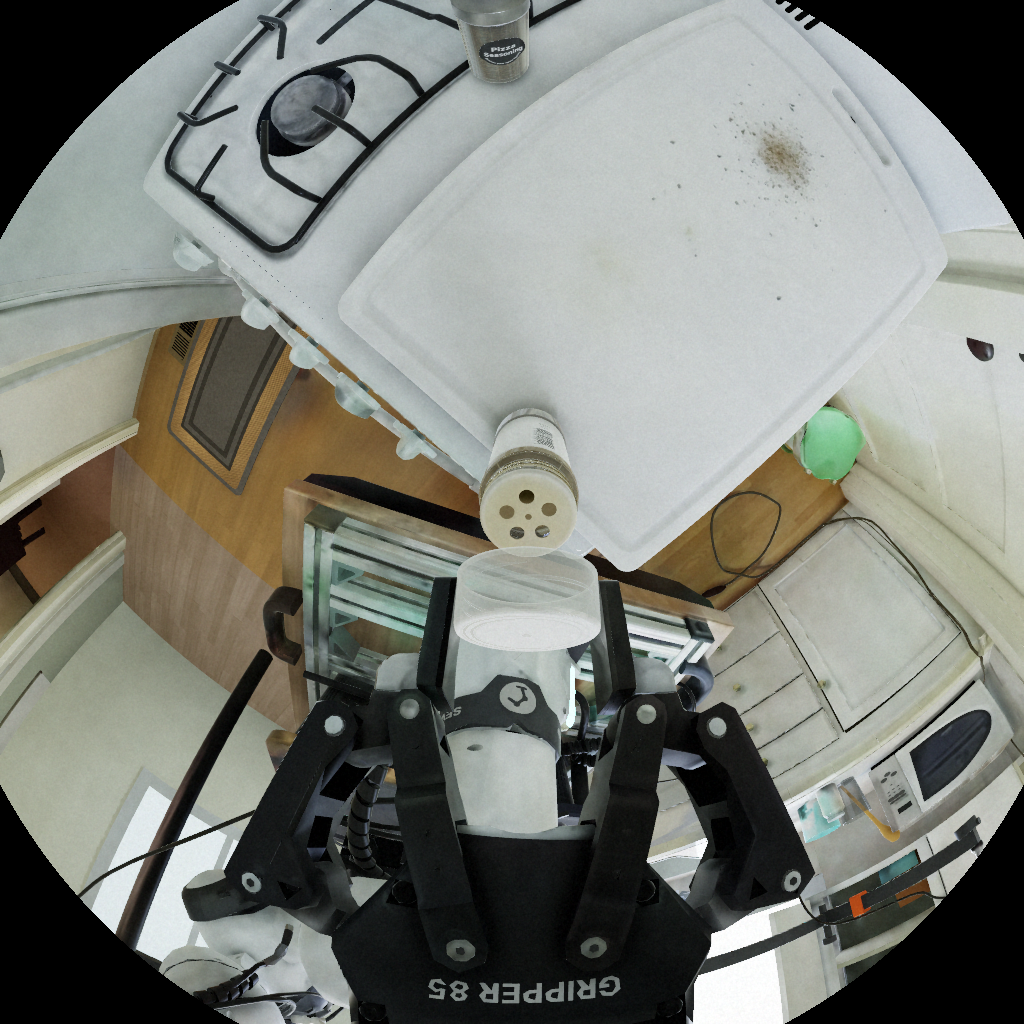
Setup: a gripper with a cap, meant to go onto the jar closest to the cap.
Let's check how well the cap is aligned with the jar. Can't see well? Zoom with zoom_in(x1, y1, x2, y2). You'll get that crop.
zoom_in(420, 350, 710, 640)
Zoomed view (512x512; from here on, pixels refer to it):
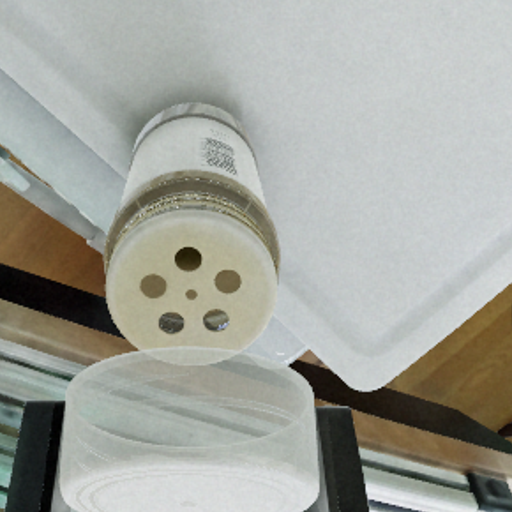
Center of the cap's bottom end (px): [189, 405]
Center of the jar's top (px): [191, 295]
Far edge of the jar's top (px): [191, 368]
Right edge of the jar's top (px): [278, 295]
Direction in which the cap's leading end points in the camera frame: [0.03, -0.84, 0.55]
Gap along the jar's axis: 41 mm
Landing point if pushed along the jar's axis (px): [190, 295]
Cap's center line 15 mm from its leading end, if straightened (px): [188, 461]
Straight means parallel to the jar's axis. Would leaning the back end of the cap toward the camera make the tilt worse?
No
